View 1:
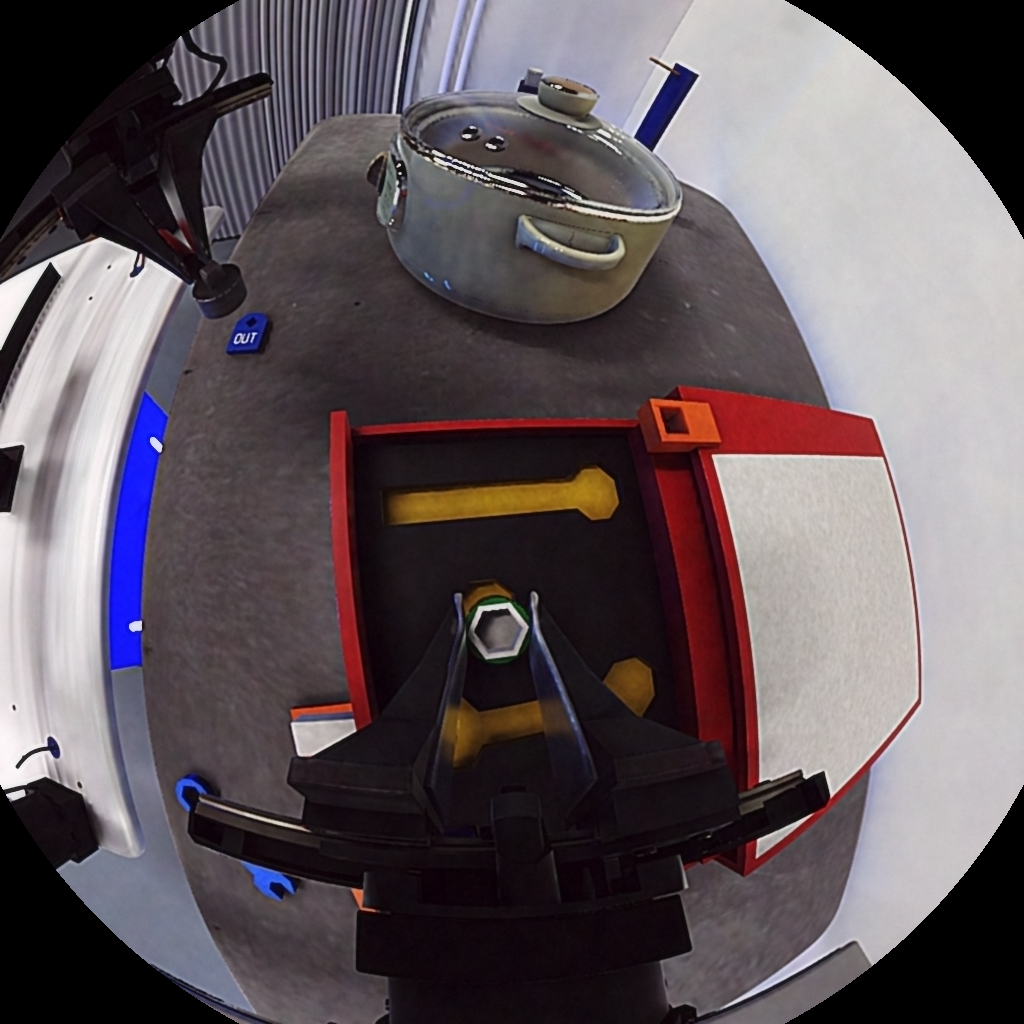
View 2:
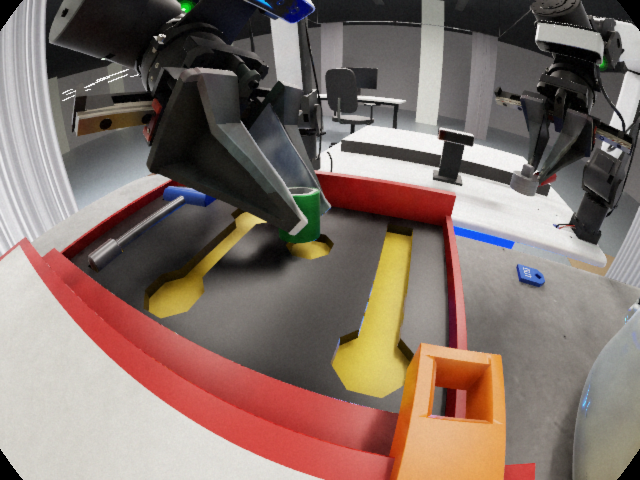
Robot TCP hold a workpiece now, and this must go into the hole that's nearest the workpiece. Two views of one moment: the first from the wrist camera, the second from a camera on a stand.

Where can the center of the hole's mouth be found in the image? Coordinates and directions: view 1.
(486, 610)
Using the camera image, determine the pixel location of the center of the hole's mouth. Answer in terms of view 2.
(310, 244)
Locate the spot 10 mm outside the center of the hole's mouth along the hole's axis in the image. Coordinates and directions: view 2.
(309, 228)
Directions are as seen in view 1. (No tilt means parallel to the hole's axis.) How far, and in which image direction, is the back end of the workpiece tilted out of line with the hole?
9° to the left
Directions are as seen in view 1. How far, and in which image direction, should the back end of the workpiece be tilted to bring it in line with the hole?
9° to the right
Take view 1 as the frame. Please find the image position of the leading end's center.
(495, 623)
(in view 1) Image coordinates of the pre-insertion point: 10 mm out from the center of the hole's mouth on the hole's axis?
(491, 610)
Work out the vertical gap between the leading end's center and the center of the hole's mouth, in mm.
6 mm
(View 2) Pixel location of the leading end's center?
(299, 235)
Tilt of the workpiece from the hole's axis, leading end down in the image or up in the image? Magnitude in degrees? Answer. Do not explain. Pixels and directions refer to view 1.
up, 5 degrees
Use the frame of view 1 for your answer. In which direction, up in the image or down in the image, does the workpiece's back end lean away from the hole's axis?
down
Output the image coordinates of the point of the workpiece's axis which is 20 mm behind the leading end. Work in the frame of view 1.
(497, 629)
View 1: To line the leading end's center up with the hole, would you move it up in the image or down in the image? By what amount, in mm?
up, 5 mm
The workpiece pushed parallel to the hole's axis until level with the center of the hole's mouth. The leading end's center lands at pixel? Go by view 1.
(492, 623)
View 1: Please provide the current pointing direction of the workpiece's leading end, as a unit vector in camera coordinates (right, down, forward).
[-0.08, 0.17, 0.98]
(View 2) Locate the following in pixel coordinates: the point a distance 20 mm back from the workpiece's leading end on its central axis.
(298, 198)
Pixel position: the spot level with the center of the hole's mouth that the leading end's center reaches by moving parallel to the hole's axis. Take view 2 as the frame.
(300, 243)
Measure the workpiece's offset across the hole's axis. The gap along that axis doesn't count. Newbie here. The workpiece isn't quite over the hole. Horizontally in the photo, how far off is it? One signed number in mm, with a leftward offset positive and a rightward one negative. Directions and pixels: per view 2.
+5 mm
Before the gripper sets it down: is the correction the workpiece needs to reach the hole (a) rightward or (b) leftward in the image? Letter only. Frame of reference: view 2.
a
